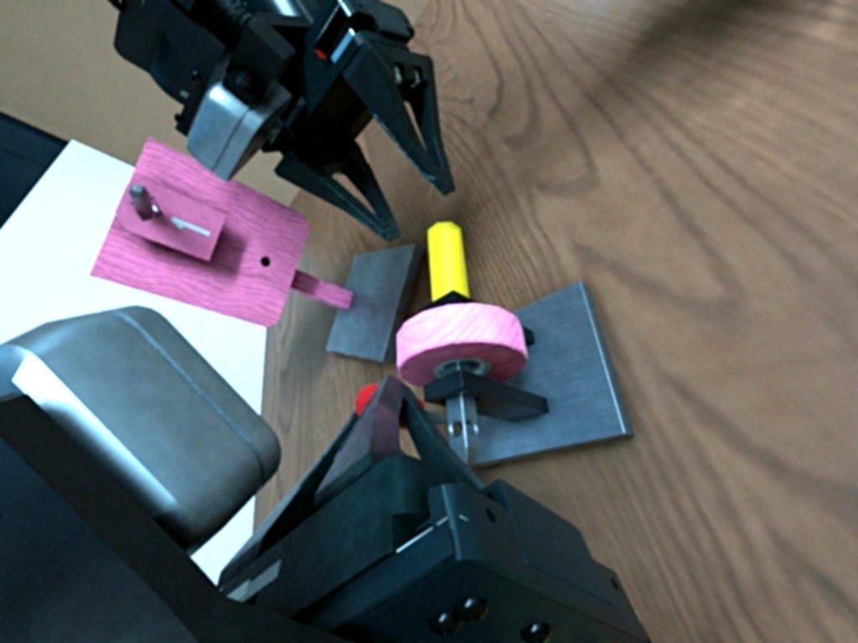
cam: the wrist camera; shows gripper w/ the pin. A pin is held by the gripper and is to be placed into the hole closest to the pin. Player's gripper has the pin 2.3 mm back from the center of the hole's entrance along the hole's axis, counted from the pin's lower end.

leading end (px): [445, 420]
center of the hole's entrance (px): [456, 428]
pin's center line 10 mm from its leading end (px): [434, 418]
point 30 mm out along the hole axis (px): [411, 419]
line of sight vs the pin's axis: 35°
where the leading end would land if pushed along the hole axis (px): [448, 421]
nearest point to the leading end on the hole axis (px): [453, 427]

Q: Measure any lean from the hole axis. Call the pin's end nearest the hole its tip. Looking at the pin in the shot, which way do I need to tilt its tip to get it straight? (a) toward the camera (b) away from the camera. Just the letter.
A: a

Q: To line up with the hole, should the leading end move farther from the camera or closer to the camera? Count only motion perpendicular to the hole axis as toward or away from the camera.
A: closer

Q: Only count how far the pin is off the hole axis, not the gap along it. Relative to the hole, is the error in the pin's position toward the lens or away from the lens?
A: Away from the lens

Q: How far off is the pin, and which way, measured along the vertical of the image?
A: 3 mm toward the top

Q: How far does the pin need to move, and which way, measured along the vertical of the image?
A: 3 mm toward the bottom
